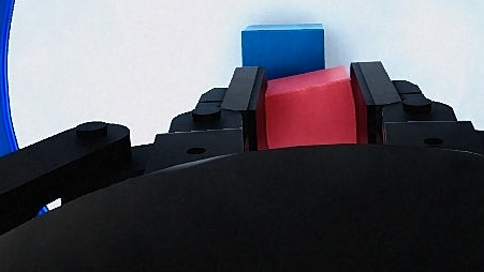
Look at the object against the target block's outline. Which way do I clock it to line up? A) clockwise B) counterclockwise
A
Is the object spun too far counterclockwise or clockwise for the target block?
Counterclockwise
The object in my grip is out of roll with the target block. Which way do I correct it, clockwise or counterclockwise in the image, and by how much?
Clockwise, by 10°.
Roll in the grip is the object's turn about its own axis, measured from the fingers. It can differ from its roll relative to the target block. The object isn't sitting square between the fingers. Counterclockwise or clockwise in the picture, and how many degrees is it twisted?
Counterclockwise, 9°
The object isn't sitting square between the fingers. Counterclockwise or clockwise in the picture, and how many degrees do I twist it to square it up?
Clockwise, 9°
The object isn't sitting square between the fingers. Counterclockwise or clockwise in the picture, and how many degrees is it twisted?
Counterclockwise, 9°
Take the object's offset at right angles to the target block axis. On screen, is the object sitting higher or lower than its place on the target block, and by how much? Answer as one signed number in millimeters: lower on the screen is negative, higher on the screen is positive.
-10.0 mm
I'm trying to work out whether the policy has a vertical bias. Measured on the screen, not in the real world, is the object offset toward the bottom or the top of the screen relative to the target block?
Bottom
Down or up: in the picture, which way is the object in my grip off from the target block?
down
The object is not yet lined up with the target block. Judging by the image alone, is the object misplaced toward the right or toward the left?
Toward the right
